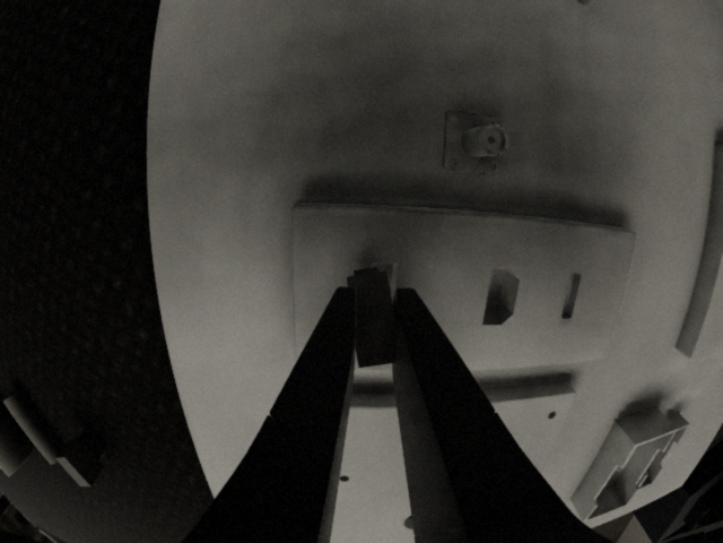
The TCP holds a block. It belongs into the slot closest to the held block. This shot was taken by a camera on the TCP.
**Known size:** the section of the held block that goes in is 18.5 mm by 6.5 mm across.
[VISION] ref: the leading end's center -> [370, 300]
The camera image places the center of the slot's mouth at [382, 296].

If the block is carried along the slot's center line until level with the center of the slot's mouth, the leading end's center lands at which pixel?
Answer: [369, 296]

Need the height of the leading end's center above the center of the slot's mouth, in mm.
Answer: 3 mm

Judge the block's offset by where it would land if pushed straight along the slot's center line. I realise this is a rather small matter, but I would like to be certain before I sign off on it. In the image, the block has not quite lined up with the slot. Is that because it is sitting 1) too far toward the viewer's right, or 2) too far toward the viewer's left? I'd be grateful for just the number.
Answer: 2

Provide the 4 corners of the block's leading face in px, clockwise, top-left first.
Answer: [353, 270], [377, 266], [385, 328], [363, 331]

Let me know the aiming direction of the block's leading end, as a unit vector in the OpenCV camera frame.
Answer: [-0.03, -0.28, 0.96]

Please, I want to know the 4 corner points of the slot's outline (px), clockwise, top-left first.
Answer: [370, 262], [398, 263], [393, 327], [367, 326]

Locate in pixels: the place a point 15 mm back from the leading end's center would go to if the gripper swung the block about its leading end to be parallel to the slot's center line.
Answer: [373, 324]

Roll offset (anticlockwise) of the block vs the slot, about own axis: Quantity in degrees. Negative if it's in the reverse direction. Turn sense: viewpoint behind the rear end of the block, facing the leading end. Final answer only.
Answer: 10

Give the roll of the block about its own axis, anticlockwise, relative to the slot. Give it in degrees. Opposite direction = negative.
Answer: 10

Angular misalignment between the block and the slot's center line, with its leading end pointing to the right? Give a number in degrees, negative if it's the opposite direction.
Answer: 0

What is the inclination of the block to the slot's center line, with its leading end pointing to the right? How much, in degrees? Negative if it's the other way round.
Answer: 0

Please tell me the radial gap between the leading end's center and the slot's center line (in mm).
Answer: 4 mm
